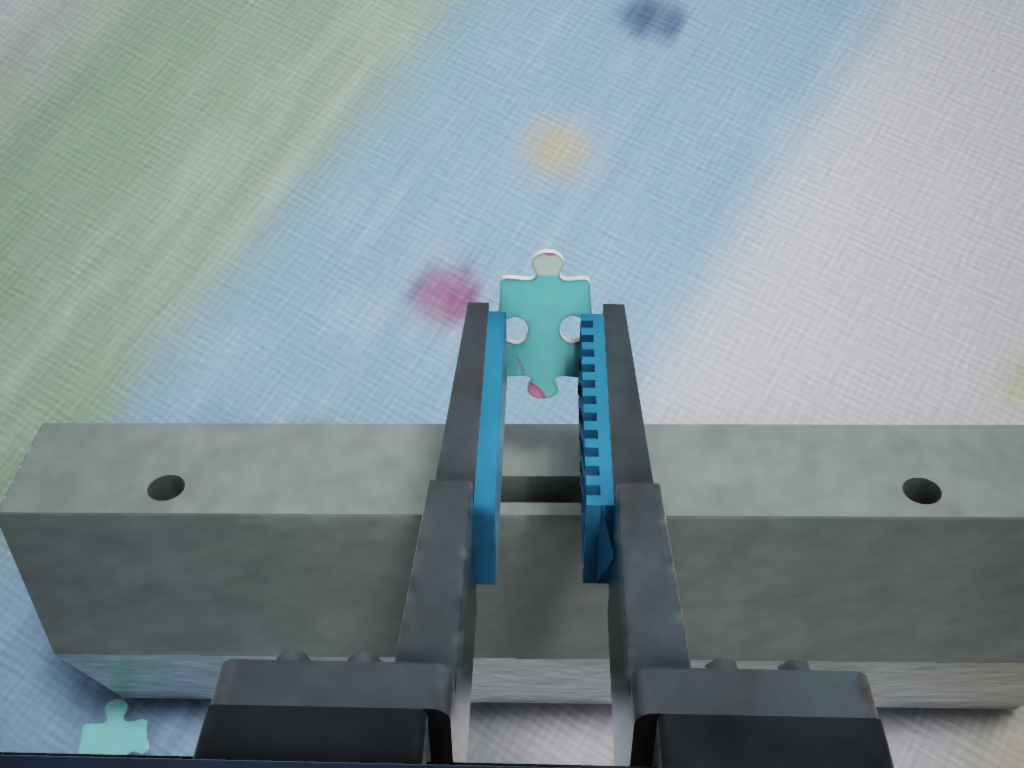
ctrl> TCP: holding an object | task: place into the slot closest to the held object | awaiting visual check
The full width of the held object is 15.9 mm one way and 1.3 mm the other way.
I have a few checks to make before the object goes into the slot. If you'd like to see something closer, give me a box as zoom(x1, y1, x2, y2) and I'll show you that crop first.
zoom(340, 180, 680, 520)
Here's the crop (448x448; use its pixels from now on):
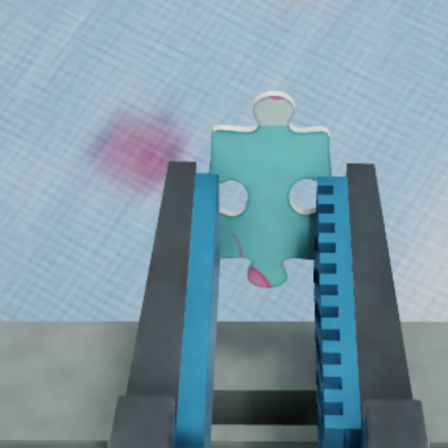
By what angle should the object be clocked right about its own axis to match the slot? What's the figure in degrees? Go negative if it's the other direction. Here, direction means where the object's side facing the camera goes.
0.3
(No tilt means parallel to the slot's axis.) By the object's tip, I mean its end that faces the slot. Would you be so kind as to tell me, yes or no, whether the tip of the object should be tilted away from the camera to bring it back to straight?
Yes
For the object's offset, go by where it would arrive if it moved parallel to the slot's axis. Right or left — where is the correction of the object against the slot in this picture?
Left
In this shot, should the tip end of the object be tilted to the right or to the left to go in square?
It should be tilted to the right.
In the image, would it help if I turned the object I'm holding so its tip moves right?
Yes
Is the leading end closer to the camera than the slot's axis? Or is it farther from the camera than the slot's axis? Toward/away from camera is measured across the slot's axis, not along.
farther
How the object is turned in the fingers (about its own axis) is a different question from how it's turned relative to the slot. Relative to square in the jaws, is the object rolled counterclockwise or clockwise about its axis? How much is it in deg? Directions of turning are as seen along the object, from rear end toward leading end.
clockwise, 0.4 deg
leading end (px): (267, 285)
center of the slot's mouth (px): (262, 407)
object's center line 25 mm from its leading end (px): (270, 123)
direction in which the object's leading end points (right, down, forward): [0.00, 0.83, 0.56]
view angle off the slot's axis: 45.7 deg
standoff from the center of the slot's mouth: 18.2 mm
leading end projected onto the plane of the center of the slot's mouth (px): (268, 383)
